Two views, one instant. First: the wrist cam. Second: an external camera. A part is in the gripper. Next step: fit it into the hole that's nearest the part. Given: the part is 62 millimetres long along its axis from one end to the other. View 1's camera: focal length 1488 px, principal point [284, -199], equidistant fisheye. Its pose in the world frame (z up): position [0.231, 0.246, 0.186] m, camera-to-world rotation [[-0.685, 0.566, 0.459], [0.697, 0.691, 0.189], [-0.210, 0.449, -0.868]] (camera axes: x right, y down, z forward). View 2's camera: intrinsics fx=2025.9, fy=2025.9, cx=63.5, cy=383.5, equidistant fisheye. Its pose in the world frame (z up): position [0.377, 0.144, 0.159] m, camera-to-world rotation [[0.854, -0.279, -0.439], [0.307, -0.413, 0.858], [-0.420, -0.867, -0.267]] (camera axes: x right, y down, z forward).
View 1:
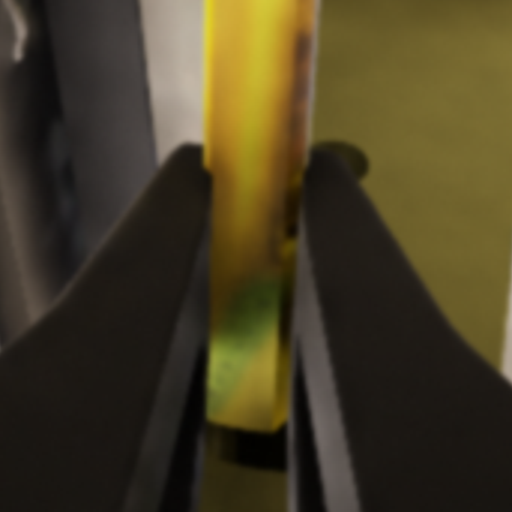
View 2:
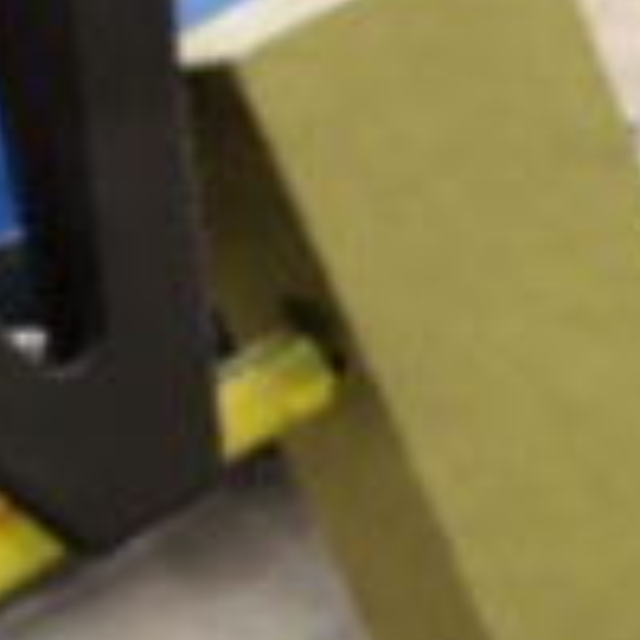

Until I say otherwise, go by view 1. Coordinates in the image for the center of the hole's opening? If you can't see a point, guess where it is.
[264, 435]
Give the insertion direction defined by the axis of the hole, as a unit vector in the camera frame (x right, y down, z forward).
[-0.03, 0.88, 0.47]
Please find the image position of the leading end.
[247, 406]
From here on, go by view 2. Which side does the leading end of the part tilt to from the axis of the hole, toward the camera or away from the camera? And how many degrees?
0 degrees
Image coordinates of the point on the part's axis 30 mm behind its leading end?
[20, 527]
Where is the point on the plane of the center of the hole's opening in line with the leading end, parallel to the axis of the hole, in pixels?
[330, 350]
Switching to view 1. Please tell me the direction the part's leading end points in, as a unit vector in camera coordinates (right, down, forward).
[-0.04, 0.87, 0.48]
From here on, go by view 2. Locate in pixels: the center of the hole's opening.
[315, 335]
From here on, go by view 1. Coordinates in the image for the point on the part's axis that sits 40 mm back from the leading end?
[260, 53]
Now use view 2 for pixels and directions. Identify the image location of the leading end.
[312, 361]
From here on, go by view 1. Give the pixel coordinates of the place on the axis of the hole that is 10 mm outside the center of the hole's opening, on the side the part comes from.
[267, 362]
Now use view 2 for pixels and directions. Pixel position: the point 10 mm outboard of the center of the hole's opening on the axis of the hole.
[223, 390]
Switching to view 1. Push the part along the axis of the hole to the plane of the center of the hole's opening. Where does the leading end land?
[246, 420]
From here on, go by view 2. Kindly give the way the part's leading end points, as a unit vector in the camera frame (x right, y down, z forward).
[0.85, -0.47, 0.25]
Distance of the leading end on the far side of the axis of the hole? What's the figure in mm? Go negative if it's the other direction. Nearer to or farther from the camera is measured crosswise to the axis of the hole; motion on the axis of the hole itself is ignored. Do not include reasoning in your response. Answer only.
-1.4
